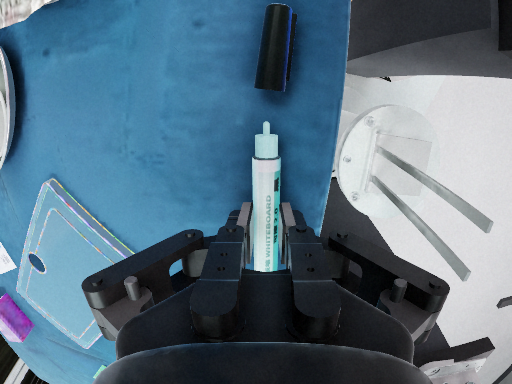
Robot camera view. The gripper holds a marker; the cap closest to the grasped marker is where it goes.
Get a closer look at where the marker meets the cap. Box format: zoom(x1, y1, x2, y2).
zoom(210, 70, 350, 210)
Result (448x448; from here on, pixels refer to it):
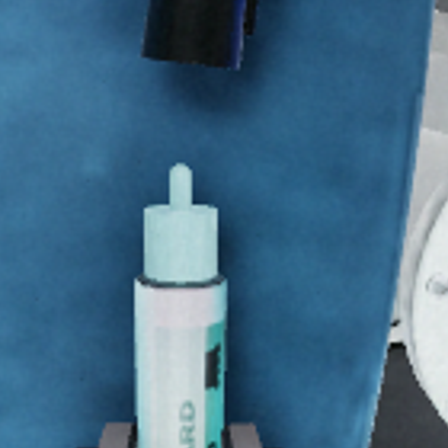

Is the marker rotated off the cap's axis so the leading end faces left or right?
left

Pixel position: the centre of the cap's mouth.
(189, 63)

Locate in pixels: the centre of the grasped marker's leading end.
(180, 164)

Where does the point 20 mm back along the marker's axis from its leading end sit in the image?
(180, 278)

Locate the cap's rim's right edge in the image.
(232, 69)

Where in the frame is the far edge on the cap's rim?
(189, 63)

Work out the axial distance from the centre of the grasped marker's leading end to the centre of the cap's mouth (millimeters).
17 mm

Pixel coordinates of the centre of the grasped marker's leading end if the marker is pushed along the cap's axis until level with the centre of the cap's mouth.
(192, 64)

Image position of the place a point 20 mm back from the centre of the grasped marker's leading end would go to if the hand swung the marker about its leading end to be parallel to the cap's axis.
(166, 276)
